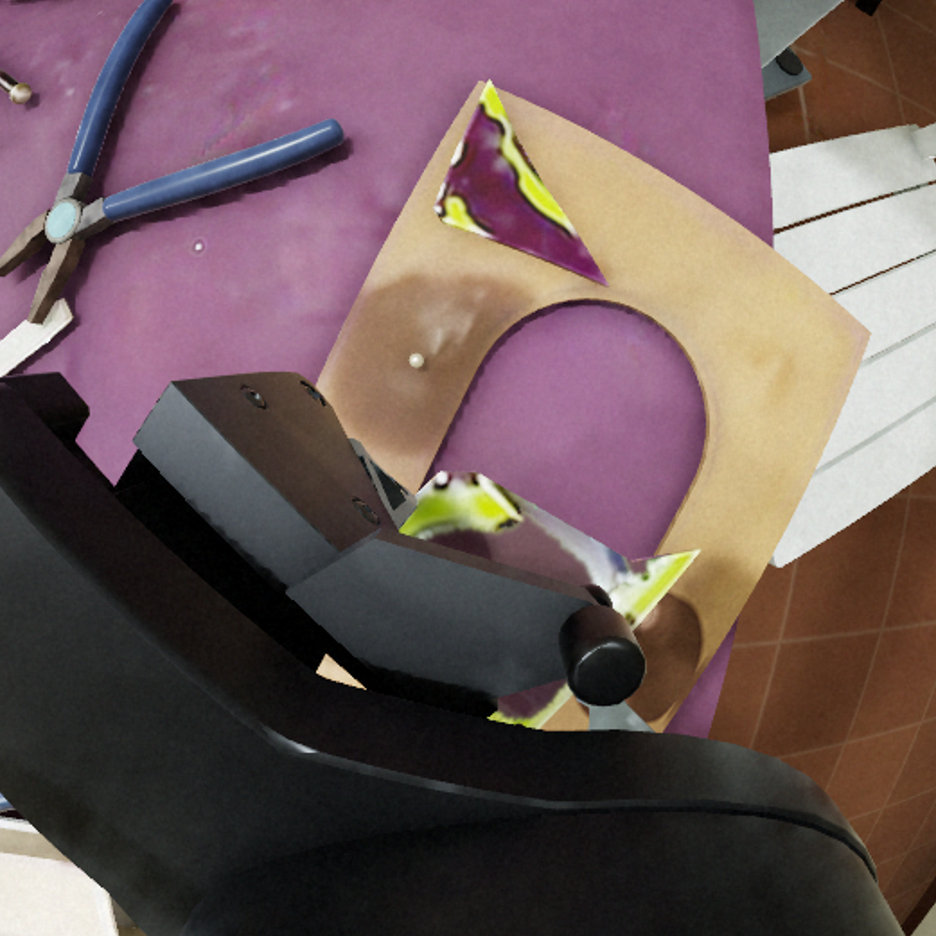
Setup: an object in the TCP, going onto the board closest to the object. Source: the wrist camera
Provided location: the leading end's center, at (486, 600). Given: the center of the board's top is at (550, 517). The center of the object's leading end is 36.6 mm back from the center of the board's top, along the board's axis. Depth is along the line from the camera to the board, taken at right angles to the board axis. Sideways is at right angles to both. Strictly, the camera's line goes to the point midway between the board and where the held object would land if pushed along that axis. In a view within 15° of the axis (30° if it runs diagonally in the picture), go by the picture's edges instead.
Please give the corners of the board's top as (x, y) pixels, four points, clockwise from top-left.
(478, 78), (873, 332), (578, 842), (197, 704)
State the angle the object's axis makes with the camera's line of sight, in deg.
18
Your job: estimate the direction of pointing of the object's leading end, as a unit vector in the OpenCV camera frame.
[-0.14, -0.12, 0.98]
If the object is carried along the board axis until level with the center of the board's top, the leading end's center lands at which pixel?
(476, 557)
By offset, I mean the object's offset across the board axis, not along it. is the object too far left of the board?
yes
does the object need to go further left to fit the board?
no
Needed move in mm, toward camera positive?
1.3 mm
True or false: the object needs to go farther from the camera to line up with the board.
False
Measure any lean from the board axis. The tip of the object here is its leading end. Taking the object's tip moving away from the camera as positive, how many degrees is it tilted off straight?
4°
